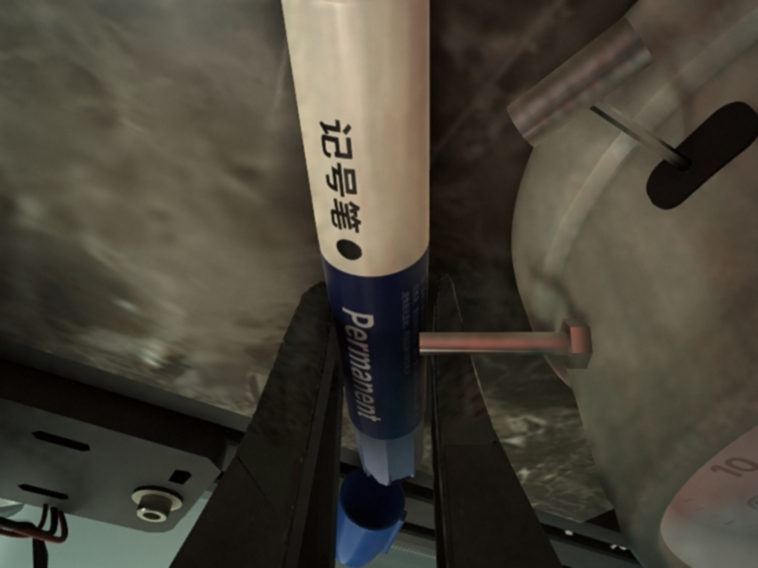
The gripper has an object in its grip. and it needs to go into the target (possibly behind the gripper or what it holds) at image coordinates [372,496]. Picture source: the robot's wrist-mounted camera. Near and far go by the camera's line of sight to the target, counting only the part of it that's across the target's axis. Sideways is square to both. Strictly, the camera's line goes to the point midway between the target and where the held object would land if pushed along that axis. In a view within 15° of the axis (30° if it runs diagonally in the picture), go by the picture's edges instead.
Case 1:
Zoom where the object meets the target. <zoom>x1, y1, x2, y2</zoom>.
<zoom>250, 300, 510, 560</zoom>
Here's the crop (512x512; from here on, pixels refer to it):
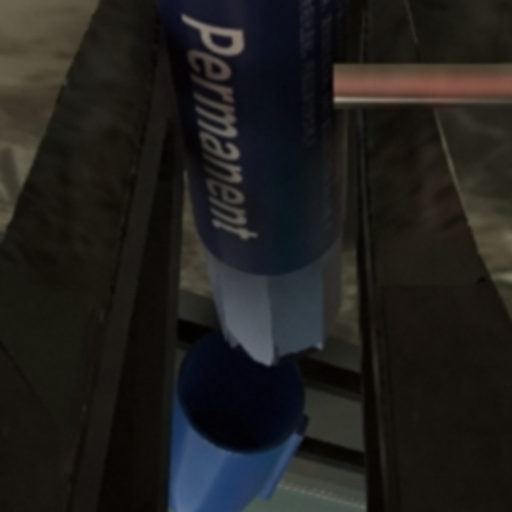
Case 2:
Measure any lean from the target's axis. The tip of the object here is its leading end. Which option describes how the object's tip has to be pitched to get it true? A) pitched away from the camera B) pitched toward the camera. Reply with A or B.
B
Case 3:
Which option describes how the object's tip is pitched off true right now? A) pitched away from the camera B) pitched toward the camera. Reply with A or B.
A
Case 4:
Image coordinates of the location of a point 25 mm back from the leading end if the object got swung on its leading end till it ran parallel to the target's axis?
[317, 210]
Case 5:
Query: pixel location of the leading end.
[277, 306]
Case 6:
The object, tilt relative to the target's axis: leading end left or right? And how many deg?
12° right
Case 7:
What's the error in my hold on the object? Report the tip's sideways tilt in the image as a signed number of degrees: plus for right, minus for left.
12°
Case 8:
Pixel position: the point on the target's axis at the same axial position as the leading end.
[268, 324]
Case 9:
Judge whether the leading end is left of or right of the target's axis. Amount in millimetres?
0.2 mm right
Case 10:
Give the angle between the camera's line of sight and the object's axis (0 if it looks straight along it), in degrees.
26
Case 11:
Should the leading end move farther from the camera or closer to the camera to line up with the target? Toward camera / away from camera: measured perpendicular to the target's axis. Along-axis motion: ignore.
Closer
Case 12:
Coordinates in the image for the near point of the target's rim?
[218, 442]
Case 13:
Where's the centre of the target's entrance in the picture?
[242, 386]
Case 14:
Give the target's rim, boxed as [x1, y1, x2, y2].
[182, 330, 300, 448]
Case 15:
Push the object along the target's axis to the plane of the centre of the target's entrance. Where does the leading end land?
[251, 368]
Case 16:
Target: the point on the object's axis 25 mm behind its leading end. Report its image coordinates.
[270, 217]
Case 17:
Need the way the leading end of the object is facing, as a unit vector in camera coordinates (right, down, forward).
[0.05, 0.70, 0.72]
